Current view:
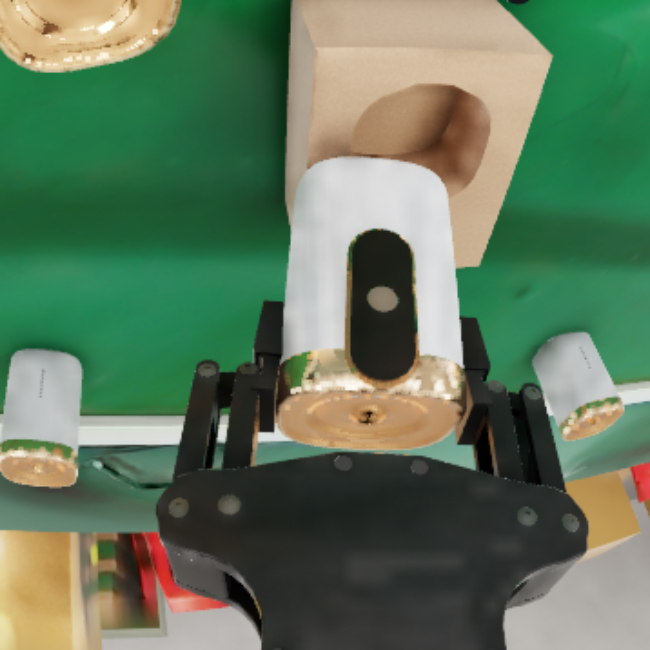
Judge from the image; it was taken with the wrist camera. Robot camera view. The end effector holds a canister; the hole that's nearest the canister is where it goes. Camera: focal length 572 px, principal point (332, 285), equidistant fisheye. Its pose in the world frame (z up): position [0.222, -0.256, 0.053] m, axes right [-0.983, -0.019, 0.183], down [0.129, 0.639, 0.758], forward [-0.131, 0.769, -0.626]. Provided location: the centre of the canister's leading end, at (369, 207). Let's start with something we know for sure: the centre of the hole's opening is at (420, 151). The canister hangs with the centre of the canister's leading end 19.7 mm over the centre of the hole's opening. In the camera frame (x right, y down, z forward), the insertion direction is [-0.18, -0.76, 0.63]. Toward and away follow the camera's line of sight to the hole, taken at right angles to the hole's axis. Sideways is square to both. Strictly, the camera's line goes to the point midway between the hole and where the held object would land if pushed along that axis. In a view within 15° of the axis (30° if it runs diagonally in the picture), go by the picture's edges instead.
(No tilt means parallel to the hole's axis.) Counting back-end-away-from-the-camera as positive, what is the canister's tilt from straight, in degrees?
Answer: 2 degrees
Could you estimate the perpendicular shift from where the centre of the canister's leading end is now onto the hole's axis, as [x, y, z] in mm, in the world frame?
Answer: [-23.0, -6.3, 0.0]
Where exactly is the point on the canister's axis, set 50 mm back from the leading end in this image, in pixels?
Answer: (368, 343)
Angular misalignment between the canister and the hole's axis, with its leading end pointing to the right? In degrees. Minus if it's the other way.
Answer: 14
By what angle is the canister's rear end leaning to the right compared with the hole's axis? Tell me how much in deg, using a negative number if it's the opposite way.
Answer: -14
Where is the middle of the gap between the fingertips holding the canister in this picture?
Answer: (368, 340)
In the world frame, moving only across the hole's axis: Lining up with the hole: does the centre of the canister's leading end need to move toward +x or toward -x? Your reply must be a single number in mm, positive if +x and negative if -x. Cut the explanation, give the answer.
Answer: -23.0
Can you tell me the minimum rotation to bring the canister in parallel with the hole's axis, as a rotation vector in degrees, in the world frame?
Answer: [7, -13, 0]
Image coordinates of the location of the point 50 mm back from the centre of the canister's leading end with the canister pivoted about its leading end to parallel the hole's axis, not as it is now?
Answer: (409, 329)
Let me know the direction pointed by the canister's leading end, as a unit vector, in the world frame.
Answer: [-0.22, -0.13, -0.97]
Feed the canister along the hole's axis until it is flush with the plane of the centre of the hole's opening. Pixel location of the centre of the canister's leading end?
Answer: (356, 170)
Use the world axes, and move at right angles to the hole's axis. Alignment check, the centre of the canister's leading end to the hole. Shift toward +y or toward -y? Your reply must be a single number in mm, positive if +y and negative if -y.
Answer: -6.3
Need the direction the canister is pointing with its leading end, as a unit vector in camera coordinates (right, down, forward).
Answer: [0.04, -0.84, 0.54]
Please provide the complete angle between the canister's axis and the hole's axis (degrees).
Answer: 15°
